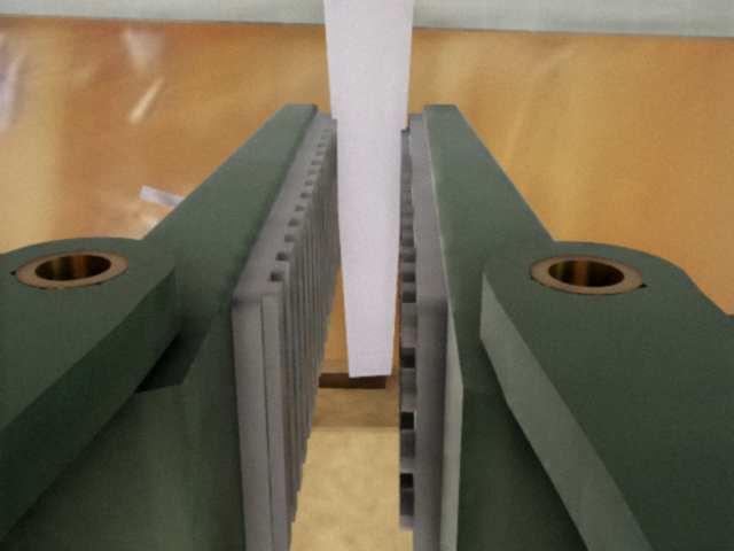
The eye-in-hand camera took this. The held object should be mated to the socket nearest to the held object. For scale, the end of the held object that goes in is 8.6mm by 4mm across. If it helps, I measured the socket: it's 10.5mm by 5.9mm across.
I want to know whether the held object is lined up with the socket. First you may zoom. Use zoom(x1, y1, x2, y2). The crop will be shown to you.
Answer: zoom(240, 210, 470, 440)
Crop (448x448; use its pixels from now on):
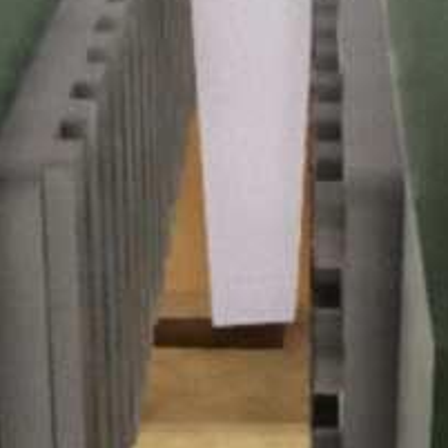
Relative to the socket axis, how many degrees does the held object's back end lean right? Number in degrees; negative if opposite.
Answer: 0
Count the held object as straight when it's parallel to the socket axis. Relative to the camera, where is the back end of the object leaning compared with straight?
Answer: Toward the camera
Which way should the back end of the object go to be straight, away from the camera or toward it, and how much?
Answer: Away from the camera, 4 degrees.
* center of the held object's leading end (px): (254, 316)
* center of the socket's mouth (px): (216, 333)
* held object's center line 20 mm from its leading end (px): (251, 71)
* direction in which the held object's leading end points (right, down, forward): [0.01, 0.94, 0.35]
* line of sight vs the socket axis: 67°
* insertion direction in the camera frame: [0.01, 0.96, 0.29]
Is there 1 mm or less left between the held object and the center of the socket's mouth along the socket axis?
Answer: yes
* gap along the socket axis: 0.5 mm
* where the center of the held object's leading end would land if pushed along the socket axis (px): (254, 321)
